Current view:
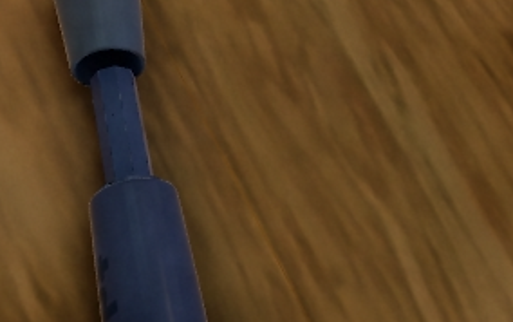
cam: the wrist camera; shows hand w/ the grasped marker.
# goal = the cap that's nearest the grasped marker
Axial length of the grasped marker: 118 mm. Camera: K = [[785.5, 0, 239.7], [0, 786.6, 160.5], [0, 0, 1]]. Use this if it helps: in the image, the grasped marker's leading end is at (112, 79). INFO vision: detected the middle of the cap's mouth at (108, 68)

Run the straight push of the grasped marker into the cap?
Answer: Yes. It's lined up and straight, so push it straight in.
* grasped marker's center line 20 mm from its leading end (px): (127, 167)
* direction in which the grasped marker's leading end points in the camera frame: [-0.21, -0.87, 0.44]
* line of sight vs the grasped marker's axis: 56°
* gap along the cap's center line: 1.5 mm
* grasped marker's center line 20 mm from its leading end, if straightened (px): (126, 167)
